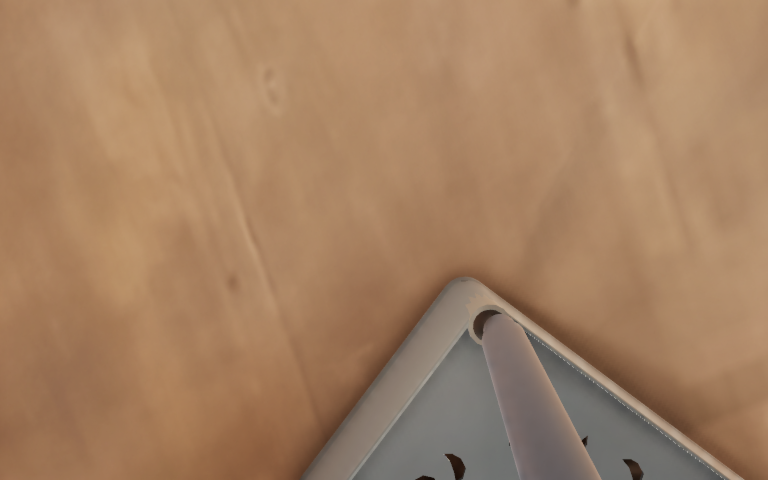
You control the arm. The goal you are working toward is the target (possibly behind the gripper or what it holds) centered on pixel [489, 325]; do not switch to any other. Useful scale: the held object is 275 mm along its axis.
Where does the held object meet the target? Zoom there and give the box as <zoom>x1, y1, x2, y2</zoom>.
<zoom>450, 270, 550, 370</zoom>
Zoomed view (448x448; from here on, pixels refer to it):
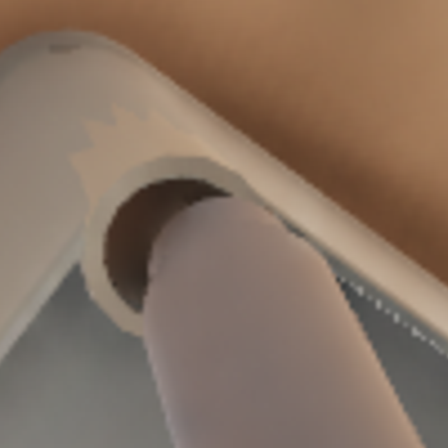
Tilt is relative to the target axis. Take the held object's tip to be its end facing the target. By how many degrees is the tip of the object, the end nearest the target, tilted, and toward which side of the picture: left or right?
7° to the right
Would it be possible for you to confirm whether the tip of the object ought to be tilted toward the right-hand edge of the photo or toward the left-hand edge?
It ought to be tilted toward the left-hand edge.
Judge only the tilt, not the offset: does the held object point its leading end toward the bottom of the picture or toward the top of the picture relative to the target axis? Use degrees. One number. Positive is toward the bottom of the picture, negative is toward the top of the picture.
0
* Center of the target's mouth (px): (179, 250)
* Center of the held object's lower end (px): (224, 270)
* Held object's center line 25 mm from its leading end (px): (250, 338)
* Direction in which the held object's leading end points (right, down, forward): [0.04, -0.11, 0.99]
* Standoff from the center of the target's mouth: 6 mm
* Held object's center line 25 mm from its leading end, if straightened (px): (291, 339)
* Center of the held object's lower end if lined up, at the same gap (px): (194, 266)
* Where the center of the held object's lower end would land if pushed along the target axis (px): (208, 254)
